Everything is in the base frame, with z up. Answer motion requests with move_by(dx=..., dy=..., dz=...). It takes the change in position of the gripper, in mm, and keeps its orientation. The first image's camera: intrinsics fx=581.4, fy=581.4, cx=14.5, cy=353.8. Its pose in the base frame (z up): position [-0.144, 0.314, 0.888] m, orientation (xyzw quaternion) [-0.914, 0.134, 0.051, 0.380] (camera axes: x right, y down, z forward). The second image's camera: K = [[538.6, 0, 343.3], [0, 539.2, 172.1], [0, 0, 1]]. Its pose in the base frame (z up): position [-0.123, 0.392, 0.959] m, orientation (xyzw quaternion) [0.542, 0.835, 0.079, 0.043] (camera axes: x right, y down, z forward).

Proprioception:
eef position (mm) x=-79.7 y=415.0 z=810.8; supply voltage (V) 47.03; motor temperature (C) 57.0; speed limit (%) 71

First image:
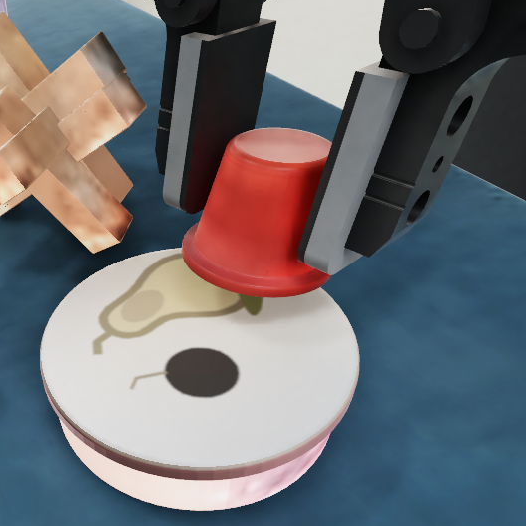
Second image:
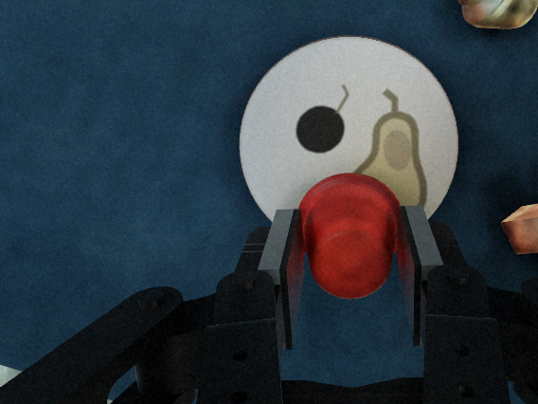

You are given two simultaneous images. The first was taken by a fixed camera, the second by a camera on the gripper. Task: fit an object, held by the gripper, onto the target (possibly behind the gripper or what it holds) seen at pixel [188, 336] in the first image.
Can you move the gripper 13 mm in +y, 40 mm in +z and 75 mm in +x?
move_by(dx=75.0, dy=13.0, dz=40.0)
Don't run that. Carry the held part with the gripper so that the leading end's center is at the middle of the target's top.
move_by(dx=-20.0, dy=-8.9, dz=-10.5)
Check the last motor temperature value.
57.0 C
